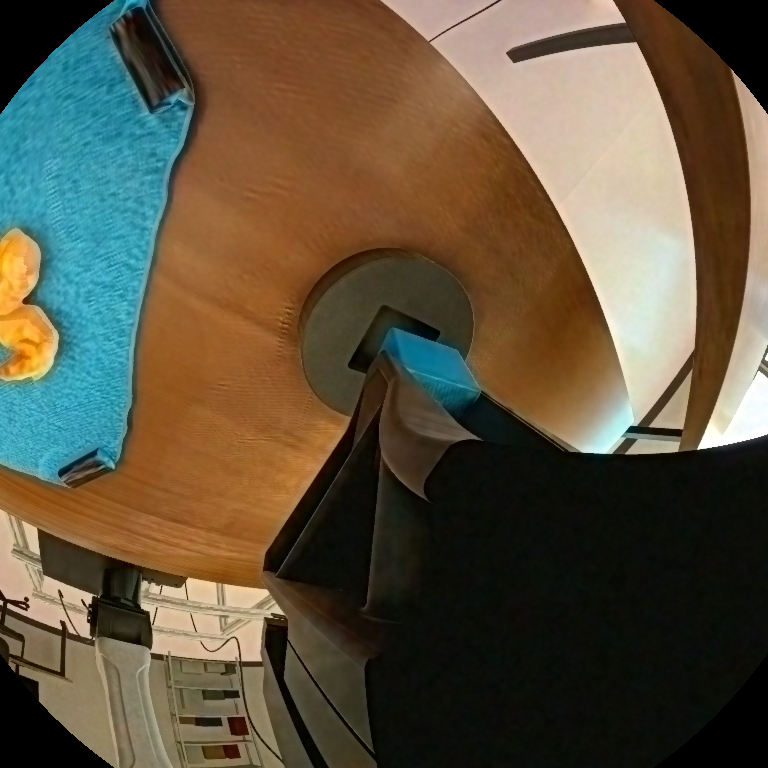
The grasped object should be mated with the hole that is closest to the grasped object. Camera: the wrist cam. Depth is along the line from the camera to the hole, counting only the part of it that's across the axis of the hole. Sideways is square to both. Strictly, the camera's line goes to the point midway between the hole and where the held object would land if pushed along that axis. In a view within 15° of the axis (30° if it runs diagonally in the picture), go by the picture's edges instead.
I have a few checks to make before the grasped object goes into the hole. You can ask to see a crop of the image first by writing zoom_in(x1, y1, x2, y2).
zoom_in(290, 210, 500, 420)
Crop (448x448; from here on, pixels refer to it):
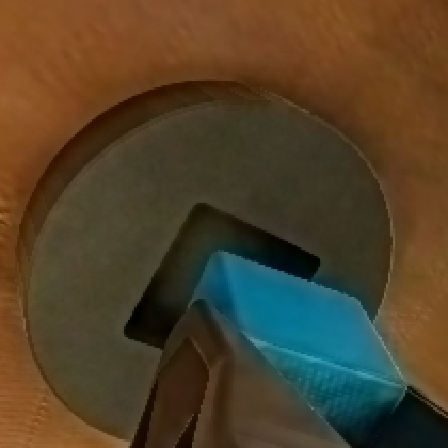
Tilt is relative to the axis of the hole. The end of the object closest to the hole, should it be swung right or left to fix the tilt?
It should be swung left.
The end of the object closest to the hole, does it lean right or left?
It leans right.
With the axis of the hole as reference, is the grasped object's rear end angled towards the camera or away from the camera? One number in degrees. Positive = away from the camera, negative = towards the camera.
-8
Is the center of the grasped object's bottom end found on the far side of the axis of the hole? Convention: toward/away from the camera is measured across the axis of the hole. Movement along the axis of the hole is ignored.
No
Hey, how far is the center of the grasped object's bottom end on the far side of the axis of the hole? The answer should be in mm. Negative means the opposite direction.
-3.8
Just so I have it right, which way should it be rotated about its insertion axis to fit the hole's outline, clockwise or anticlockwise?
Clockwise
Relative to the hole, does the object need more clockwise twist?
Yes.
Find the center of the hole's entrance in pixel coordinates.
(224, 296)
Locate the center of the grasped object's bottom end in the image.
(257, 336)
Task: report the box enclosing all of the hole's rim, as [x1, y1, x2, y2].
[119, 199, 323, 377]
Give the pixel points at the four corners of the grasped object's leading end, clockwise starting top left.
(213, 245), (361, 297), (293, 414), (155, 375)
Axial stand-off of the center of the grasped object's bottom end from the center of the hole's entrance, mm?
21.7 mm
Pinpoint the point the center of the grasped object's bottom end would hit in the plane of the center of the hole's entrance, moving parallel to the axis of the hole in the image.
(217, 283)
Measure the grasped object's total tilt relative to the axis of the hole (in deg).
13
